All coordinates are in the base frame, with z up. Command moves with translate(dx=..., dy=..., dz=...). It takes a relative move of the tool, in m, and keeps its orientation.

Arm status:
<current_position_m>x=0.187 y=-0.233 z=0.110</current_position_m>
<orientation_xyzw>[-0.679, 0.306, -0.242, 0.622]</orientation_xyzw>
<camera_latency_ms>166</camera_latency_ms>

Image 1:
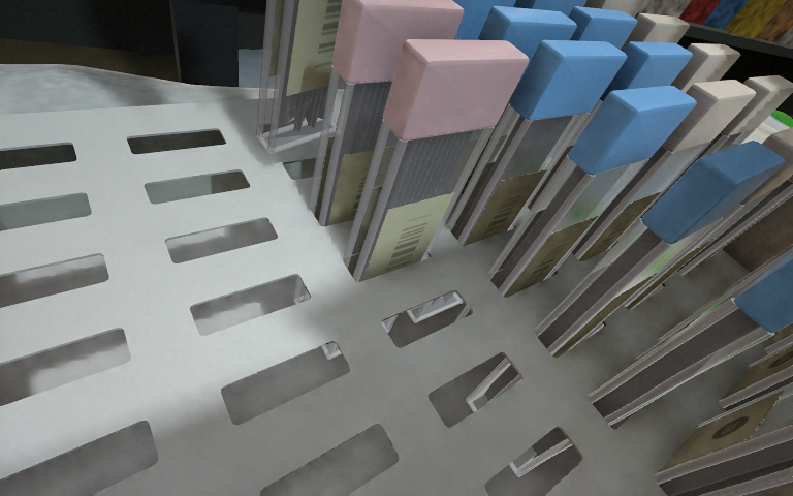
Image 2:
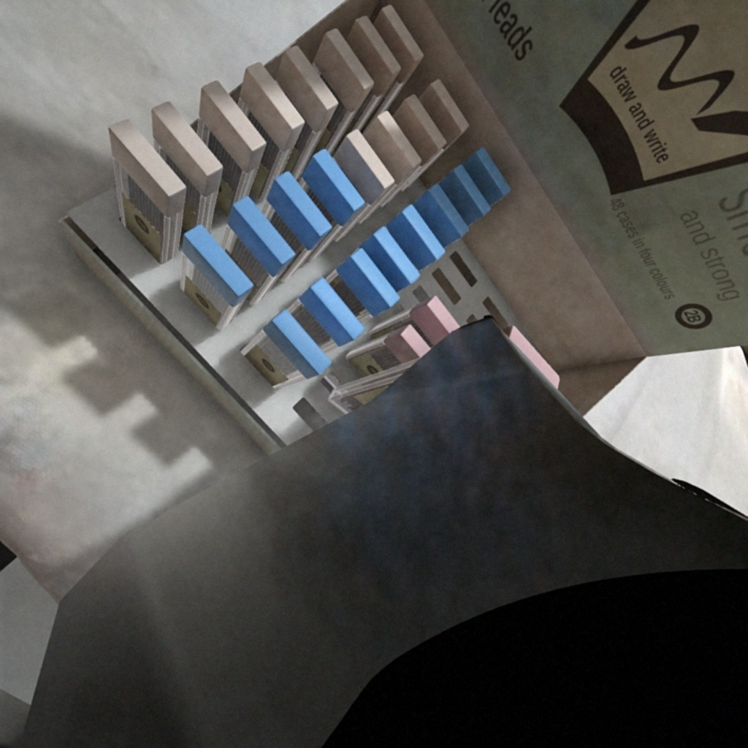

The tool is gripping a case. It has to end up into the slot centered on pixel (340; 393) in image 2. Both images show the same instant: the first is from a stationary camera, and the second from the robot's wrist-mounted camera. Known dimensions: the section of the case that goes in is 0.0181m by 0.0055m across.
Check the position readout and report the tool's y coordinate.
-0.233 m
